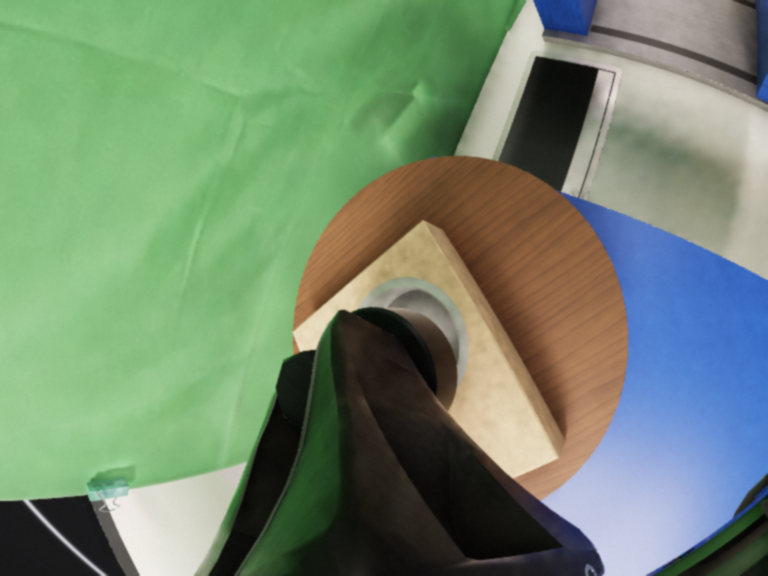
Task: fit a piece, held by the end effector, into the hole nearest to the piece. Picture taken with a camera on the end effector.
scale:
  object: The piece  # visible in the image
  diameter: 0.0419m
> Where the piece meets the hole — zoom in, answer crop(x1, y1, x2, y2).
crop(210, 210, 540, 540)
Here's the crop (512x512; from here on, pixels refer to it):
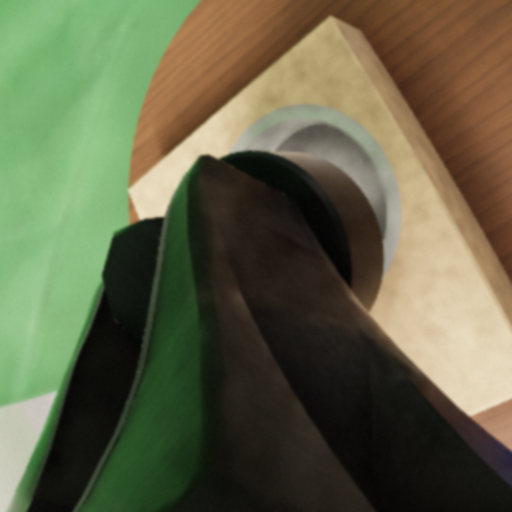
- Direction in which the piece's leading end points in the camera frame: [0.56, 0.06, 0.82]
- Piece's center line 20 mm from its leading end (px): (234, 266)
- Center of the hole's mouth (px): (299, 212)
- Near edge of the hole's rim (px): (385, 194)
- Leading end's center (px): (292, 252)
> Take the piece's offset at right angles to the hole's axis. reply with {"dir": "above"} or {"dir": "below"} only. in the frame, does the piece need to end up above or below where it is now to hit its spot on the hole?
{"dir": "above"}
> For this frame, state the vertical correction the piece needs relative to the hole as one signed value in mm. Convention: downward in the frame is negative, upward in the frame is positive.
+8.5 mm
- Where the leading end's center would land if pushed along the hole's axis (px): (320, 245)
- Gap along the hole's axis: 11.8 mm
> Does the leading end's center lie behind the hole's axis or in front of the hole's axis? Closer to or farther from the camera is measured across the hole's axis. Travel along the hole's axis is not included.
In front
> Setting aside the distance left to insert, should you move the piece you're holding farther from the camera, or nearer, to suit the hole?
Farther
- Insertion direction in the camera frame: [0.56, 0.07, 0.82]
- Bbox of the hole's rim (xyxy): [226, 119, 386, 304]
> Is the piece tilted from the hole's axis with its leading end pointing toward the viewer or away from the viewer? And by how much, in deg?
0.0°
